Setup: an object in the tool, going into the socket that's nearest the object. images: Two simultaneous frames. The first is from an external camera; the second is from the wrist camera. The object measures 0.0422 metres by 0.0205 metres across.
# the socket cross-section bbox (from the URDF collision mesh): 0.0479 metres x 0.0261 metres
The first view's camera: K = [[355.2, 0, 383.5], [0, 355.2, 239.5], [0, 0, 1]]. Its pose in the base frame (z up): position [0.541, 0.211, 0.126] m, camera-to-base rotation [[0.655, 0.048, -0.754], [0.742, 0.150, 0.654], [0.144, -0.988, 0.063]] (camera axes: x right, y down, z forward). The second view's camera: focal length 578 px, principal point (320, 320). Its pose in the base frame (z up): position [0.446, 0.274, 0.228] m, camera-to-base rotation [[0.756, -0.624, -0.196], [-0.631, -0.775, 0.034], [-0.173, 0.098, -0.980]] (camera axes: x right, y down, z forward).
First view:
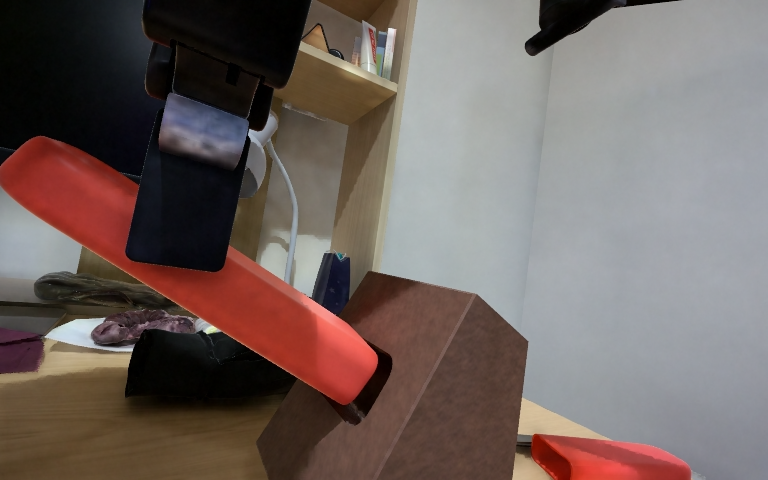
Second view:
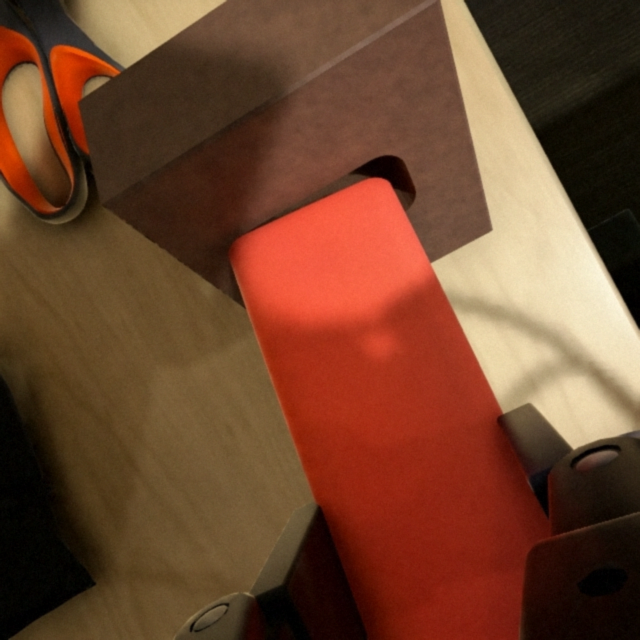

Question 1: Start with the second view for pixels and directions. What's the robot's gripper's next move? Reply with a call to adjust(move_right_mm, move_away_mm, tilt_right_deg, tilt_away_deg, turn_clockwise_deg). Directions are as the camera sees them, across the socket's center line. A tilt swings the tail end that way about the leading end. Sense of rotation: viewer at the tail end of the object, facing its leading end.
adjust(3.1, 2.3, 1, 0, -8)

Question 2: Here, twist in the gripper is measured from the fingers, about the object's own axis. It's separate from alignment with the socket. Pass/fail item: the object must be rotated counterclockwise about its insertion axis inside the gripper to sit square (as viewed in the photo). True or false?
True

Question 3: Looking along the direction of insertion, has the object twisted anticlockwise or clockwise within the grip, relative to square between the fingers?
clockwise
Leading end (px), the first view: (345, 359)
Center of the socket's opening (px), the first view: (348, 370)
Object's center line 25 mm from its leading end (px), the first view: (294, 326)
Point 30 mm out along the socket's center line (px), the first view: (284, 331)
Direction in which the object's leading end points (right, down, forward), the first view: [0.69, 0.60, 0.40]
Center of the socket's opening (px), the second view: (324, 224)
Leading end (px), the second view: (313, 230)
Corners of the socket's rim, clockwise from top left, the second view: (218, 248), (397, 144), (422, 203), (266, 289)
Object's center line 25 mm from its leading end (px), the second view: (348, 314)
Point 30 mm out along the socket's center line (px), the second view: (370, 324)
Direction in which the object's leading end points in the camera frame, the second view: [-0.32, -0.83, 0.46]
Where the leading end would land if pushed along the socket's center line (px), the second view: (311, 225)
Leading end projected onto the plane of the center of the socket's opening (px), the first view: (349, 361)
